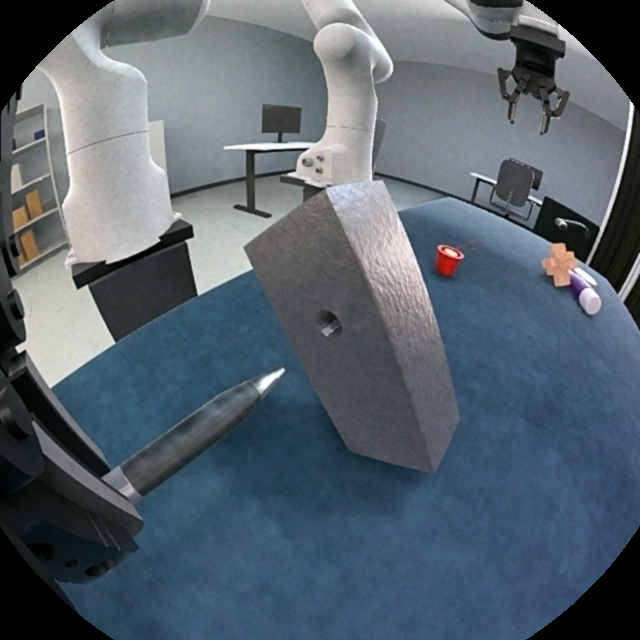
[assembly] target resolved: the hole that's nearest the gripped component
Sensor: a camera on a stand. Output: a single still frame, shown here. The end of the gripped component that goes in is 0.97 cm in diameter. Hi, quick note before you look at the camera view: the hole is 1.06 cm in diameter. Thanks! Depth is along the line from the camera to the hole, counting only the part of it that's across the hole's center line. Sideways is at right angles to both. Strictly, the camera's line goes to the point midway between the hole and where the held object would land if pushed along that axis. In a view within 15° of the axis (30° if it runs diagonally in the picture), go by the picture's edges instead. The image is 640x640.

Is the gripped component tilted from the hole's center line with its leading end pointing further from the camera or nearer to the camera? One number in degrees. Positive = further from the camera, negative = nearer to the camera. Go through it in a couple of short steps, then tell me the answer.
If it were straight, the gripped component would be seen about 65° from end-on
It's seen about 58° from end-on
Its tail end leans 65 - 58 = 7° nearer to the camera, so its leading end points further from the camera
Answer: 7
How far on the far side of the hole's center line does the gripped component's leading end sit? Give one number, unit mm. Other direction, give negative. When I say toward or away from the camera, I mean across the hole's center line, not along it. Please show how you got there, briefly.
Leading end at (281, 369), hole at (328, 324)
Gap along the axis ≈ 18.8 mm
Pushed straight in, it lands at (319, 338)
Its miss has a component of 15.8 px further from the camera
Scale that way ≈ 1.81 px/mm
Offset = 15.8 / 1.81 = 8.7 mm
Answer: 8.7
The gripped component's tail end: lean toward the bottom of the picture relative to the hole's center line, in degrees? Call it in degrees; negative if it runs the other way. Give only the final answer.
-1
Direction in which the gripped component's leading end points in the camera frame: [0.58, -0.40, 0.71]
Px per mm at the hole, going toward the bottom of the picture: 3.1
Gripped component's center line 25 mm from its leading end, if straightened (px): (218, 419)
